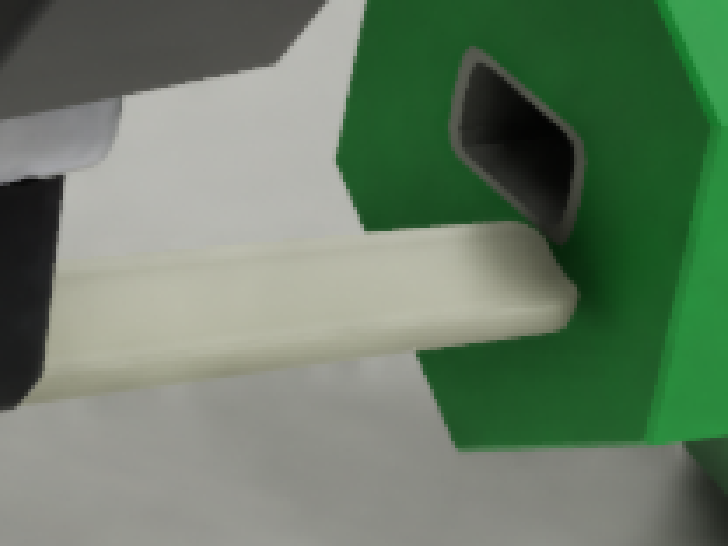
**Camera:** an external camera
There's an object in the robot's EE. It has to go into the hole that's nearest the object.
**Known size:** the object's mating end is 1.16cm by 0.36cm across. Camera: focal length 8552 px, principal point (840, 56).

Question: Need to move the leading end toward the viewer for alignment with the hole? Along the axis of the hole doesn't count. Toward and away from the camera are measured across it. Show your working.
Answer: Leading end at (556, 273), hole at (516, 144)
Gap along the axis ≈ 0.6 mm
Pushed straight in, it lands at (563, 272)
Its miss has a component of 31.4 px toward the viewer
Scale that way ≈ 6.87 px/mm
Offset = 31.4 / 6.87 = 4.6 mm
Answer: no

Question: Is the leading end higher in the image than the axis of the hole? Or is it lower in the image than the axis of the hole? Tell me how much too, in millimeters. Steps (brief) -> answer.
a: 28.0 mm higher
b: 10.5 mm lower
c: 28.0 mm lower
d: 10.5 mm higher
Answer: Leading end at (556, 273), hole at (516, 144)
Gap along the axis ≈ 0.6 mm
Pushed straight in, it lands at (563, 272)
Its miss has a component of 133.0 px toward the bottom of the picture
Scale that way ≈ 12.63 px/mm
Offset = 133.0 / 12.63 = 10.5 mm
Answer: b

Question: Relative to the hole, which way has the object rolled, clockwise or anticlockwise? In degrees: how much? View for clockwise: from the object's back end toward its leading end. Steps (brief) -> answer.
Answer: Across its leading end, its midline runs from (530, 230) to (583, 316)
Matched to the hole, that would run from (526, 244) to (587, 302)
So it's rolled about 16° clockwise
Answer: 16 degrees clockwise

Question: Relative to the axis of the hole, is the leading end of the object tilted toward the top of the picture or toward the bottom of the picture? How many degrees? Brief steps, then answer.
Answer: Leading end at (556, 273)
30 mm back along its center line: (226, 310)
If it were straight, that would be at (231, 313)
The difference has a component of 2.9 px toward the top of the picture
At about 13.0 px/mm, that's 2.9 / 13.0 = 0.2 mm
Its back end leans asin(0.2 / 30) = 0° that way
Answer: 0 degrees
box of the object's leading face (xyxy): [526, 221, 587, 326]
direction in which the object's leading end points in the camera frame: [0.83, -0.08, 0.55]
